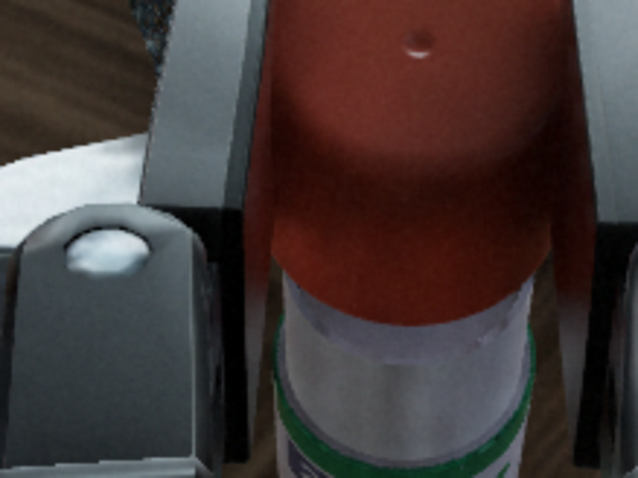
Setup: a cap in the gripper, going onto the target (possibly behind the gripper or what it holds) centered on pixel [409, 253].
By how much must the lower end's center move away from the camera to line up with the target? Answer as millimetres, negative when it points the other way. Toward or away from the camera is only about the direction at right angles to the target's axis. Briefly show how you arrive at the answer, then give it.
Lower end at (408, 193), target at (409, 253)
Gap along the axis ≈ 14.4 mm
Pushed straight on, it lands at (404, 278)
Its miss has a component of 24.7 px nearer to the camera
Scale that way ≈ 9.41 px/mm
Offset = 24.7 / 9.41 = 2.6 mm
=> 2.6
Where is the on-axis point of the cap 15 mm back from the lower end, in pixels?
(415, 92)
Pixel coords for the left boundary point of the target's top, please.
(281, 247)
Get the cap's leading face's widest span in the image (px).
307
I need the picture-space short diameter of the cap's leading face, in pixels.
258
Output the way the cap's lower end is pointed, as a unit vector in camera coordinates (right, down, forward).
[-0.07, 0.54, 0.84]
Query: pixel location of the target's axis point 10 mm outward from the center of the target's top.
(412, 194)
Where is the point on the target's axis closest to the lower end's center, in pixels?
(414, 167)
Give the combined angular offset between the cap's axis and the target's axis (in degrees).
1
